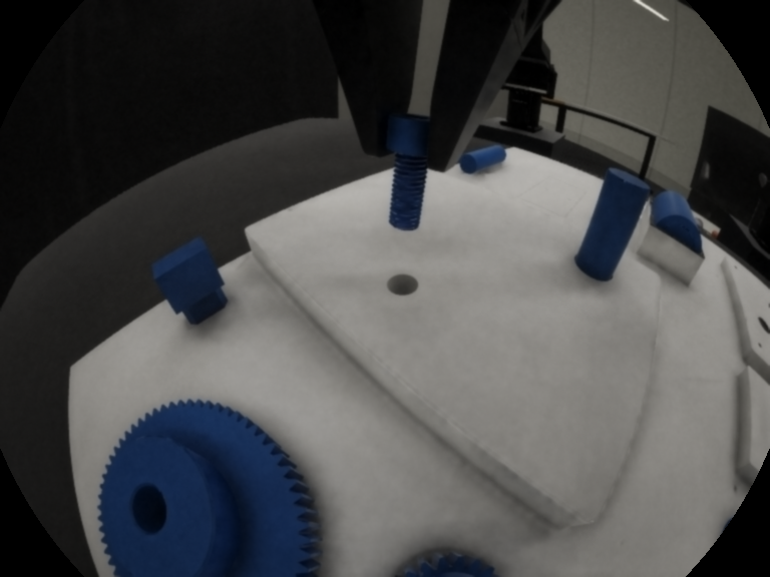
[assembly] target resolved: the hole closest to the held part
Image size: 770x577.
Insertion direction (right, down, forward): [0.04, 0.73, 0.68]
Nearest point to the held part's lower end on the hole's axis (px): (402, 233)
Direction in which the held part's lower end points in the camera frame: [-0.07, 0.76, 0.65]
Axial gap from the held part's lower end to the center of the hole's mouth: 17.2 mm
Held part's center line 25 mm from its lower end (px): (415, 130)
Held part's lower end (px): (404, 223)
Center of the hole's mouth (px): (402, 284)

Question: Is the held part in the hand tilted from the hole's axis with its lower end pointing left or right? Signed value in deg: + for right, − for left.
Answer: -6

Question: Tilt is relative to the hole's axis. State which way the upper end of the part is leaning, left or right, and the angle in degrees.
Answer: Right, 6 degrees

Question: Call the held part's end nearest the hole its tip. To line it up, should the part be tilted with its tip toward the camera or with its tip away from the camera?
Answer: Tilt it 2° with its tip away from the camera.
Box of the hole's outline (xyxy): [387, 274, 417, 294]
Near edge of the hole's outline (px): (402, 294)

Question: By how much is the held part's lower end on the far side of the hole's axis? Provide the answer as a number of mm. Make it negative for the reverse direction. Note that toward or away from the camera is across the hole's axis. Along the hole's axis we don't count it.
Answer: 4.8
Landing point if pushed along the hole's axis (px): (403, 273)
